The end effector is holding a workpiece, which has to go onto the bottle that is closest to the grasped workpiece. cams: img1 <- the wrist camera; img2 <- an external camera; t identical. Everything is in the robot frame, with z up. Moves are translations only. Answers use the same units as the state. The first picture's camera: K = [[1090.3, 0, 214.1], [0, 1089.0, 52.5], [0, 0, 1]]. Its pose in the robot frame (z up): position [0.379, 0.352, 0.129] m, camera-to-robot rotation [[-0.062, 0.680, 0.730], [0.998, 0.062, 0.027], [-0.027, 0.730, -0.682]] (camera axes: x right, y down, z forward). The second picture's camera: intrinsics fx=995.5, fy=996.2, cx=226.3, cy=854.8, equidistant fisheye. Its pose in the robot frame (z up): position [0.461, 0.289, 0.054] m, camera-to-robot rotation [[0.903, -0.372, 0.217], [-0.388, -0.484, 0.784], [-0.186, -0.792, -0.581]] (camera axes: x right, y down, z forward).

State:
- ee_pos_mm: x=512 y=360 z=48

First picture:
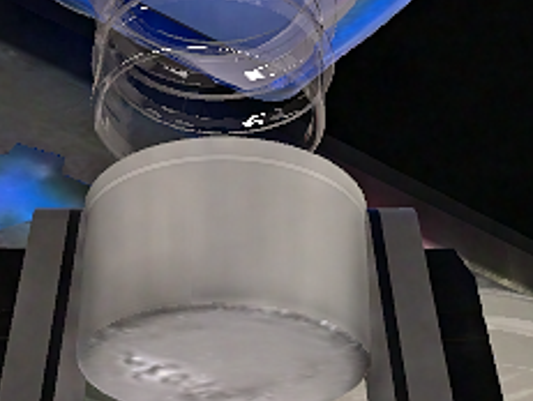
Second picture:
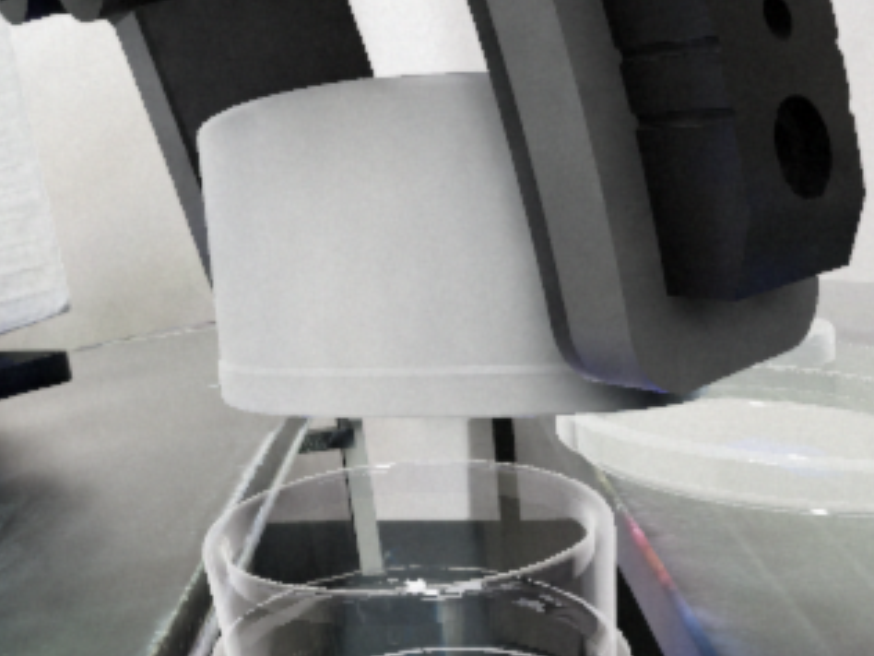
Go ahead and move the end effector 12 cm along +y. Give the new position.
x=512 y=480 z=48
